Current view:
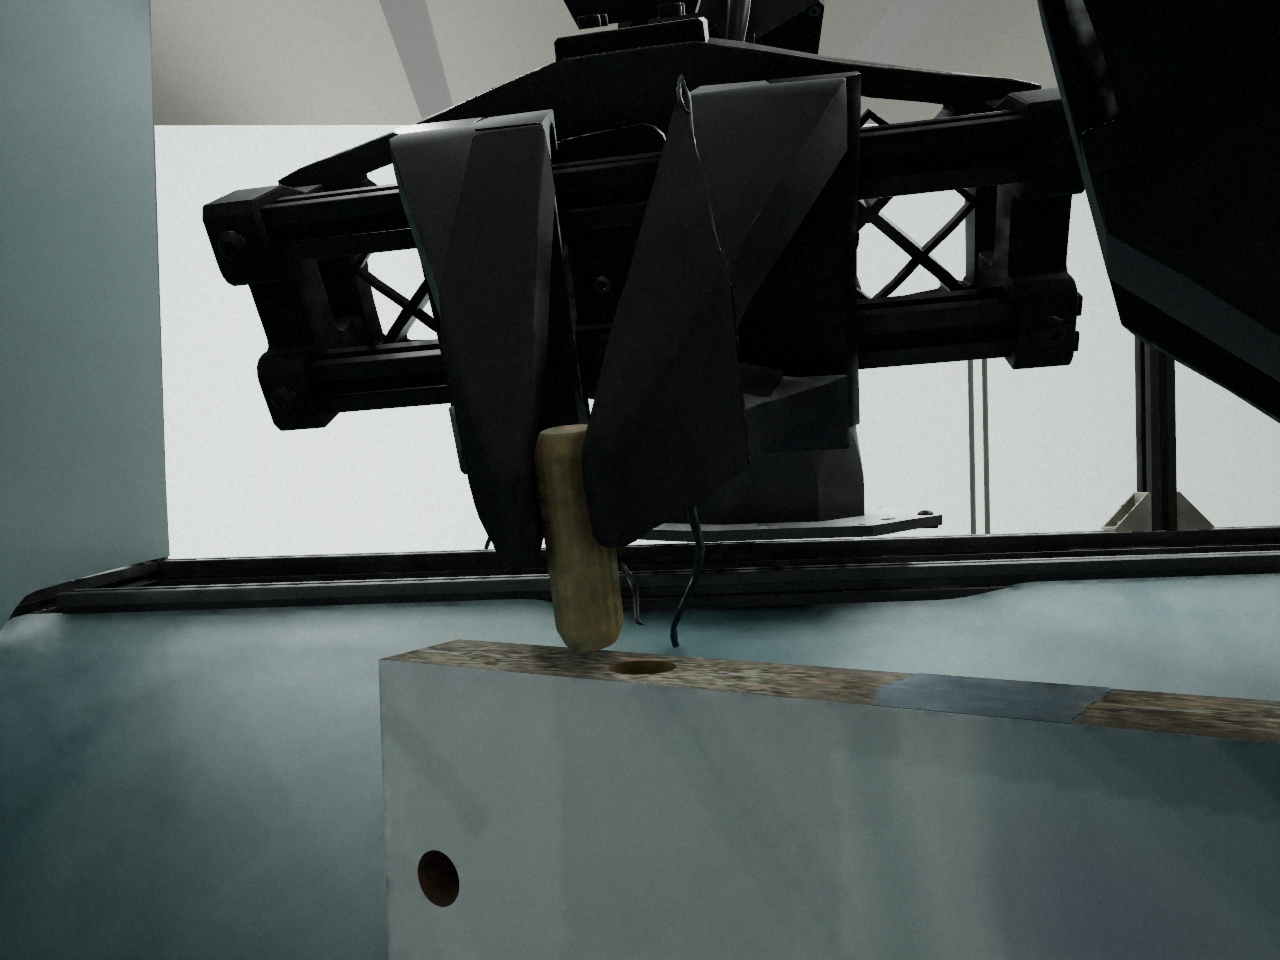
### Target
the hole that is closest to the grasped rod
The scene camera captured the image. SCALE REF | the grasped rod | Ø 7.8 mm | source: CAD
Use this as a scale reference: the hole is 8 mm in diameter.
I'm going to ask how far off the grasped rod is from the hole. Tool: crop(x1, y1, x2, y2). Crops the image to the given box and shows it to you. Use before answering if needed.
crop(370, 320, 790, 740)
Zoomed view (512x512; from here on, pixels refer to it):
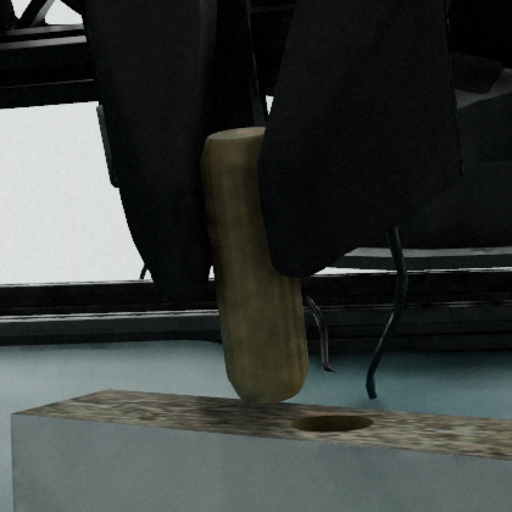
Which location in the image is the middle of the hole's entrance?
(332,424)
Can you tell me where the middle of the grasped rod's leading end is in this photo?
(270,392)
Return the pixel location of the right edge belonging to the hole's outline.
(373,422)
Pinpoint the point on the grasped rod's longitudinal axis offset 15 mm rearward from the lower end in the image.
(252,238)
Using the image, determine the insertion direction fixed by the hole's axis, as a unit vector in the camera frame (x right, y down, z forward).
[0.02, 1.00, 0.02]
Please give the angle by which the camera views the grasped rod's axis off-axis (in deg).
69°
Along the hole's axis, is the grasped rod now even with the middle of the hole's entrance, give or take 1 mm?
no
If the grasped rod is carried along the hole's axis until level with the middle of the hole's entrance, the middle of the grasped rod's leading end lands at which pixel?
(271,432)
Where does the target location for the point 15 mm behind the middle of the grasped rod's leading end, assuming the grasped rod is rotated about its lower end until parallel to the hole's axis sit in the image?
(266,232)
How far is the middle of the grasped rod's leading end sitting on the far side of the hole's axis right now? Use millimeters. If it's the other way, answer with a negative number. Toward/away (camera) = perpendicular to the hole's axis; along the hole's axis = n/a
-3
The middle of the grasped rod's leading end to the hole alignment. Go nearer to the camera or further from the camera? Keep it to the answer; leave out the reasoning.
further
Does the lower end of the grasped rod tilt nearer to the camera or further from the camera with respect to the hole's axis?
further
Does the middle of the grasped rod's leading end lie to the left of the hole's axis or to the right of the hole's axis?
left
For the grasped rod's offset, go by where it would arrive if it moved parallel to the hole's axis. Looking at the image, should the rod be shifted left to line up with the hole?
No
